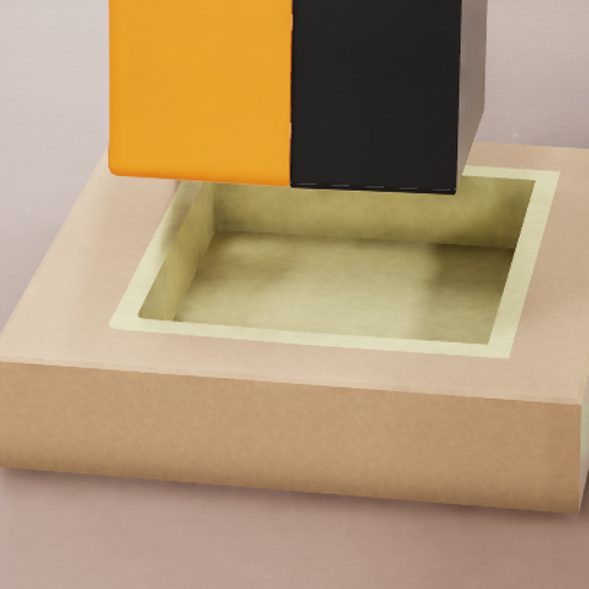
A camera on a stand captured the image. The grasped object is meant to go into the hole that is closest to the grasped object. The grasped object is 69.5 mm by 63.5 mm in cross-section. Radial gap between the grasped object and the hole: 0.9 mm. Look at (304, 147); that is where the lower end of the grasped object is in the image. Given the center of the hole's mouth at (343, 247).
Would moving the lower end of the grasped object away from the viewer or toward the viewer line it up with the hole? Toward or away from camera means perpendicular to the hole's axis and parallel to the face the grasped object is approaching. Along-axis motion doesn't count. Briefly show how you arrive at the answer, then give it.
Leading end at (304, 147), hole at (343, 247)
Gap along the axis ≈ 18.9 mm
Pushed straight in, it lands at (306, 236)
Its miss has a component of 11.2 px away from the viewer
Scale that way ≈ 2.3 px/mm
Offset = 11.2 / 2.3 = 4.9 mm
Answer: toward
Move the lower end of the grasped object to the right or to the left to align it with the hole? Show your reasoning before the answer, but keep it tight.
Leading end at (304, 147), hole at (343, 247)
Gap along the axis ≈ 18.9 mm
Pushed straight in, it lands at (306, 236)
Its miss has a component of 36.9 px to the left
Scale that way ≈ 5.22 px/mm
Offset = 36.9 / 5.22 = 7.1 mm
Answer: right
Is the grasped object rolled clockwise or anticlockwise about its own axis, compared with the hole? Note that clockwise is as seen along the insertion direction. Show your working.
Across its leading end, its midline runs from (140, 140) to (471, 153)
Matched to the hole, that would run from (142, 138) to (469, 156)
So it's rolled about 3° anticlockwise
Answer: anticlockwise
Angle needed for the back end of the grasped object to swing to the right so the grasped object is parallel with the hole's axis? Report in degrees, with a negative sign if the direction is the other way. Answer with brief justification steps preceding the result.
Leading end at (304, 147)
20 mm back along its center line: (306, 43)
If it were straight, that would be at (302, 49)
The difference has a component of 3.1 px to the right
At about 5.33 px/mm, that's 3.1 / 5.33 = 0.6 mm
Its back end leans asin(0.6 / 20) = 2° that way, so its leading end points to the left
Answer: -2
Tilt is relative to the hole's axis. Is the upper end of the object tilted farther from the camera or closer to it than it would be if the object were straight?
farther
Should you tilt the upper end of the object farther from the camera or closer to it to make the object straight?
closer
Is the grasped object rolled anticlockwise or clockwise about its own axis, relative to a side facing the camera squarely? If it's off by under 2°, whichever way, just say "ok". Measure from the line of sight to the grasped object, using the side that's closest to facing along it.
clockwise
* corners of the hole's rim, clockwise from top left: (214, 159), (536, 179), (487, 345), (134, 319)
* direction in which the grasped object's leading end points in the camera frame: [-0.01, 0.96, 0.27]
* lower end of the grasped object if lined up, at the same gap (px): (342, 157)
